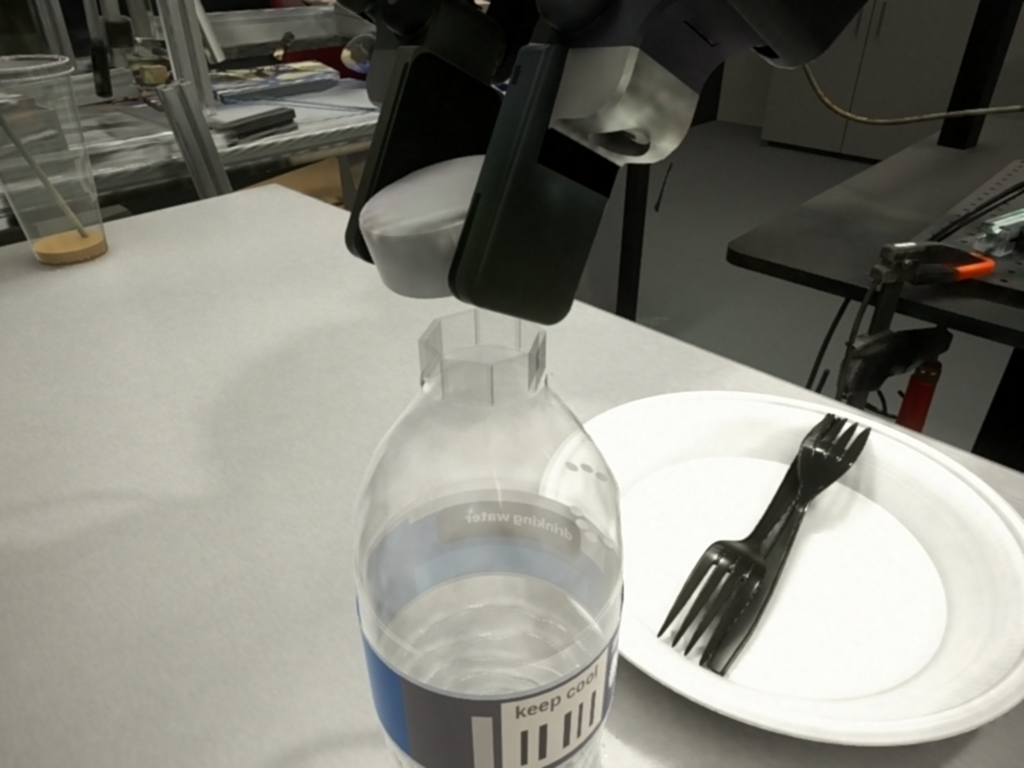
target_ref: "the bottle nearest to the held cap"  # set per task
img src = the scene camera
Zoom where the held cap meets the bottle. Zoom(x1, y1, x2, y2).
zoom(250, 50, 600, 400)
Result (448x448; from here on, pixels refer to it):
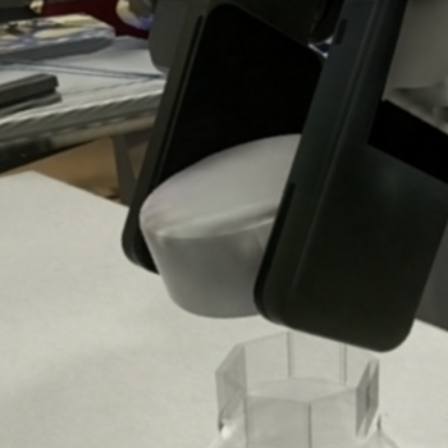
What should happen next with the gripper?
Swing the held cap's back end 14° right and 5° to the far side, pivoting on its lower end. Shift the held cap 3.0 mm right and 1.8 mm to the far side. Then push it straight on.
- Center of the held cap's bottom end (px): (272, 261)
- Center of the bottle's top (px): (297, 365)
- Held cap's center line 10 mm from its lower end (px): (251, 194)
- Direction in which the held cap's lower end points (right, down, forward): [0.24, 0.77, 0.59]
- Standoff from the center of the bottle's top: 17.0 mm
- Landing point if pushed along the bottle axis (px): (277, 372)
